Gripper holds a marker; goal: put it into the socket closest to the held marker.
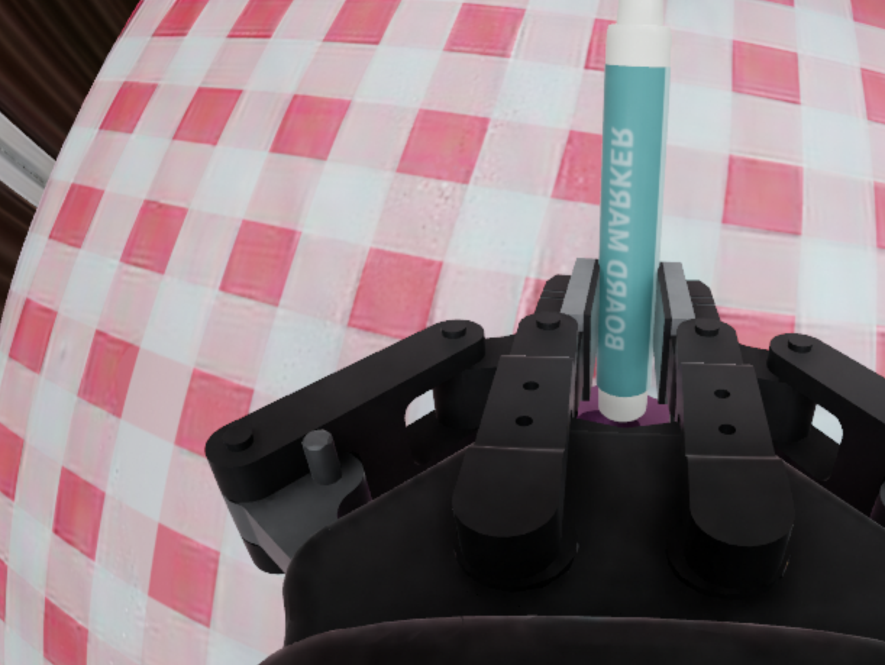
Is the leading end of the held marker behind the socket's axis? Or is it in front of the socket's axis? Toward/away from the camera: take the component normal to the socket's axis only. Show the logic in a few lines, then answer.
Leading end at (622, 409), socket at (608, 422)
Gap along the axis ≈ 3.4 mm
Pushed straight in, it lands at (620, 420)
Its miss has a component of 3.7 px away from the viewer
Scale that way ≈ 1.31 px/mm
Offset = 3.7 / 1.31 = 2.8 mm
=> Behind
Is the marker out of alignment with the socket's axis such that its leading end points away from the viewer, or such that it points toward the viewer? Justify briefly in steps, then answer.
If it were straight, the marker would be seen about 68° from end-on
It's seen about 54° from end-on
Its back end leans 68 - 54 = 14° toward the viewer, so its leading end points away from the viewer
=> Away
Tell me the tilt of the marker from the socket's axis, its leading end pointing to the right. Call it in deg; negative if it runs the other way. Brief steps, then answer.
Leading end at (622, 409)
50 mm back along its center line: (629, 249)
If it were straight, that would be at (644, 240)
The difference has a component of 13.2 px to the left
At about 3.75 px/mm, that's 13.2 / 3.75 = 3.5 mm
Its back end leans asin(3.5 / 50) = 4° that way, so its leading end points to the right
=> 4
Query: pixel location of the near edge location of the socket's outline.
(607, 435)
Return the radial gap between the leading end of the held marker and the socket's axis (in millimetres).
4.4 mm
